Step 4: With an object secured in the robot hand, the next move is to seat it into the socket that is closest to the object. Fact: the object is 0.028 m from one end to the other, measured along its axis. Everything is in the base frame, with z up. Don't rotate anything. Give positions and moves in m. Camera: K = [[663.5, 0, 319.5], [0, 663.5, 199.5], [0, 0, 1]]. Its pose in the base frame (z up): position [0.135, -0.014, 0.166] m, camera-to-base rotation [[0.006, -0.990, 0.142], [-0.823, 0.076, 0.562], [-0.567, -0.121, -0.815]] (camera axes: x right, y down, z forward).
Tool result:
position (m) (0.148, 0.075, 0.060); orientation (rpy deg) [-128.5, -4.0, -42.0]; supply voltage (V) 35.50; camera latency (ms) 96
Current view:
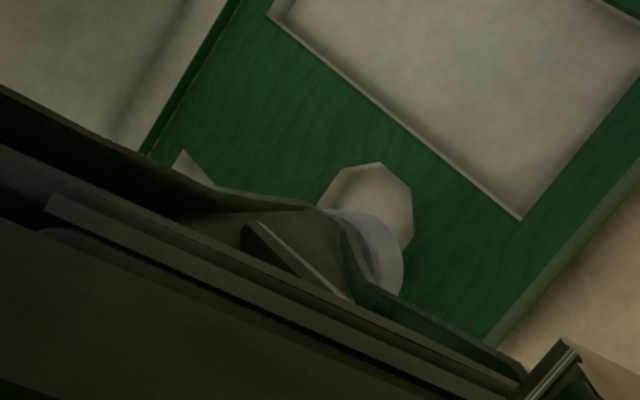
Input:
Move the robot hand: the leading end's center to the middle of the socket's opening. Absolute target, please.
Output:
(0.162, 0.084, 0.042)
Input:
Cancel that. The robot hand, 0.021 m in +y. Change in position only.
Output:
(0.000, 0.021, 0.000)
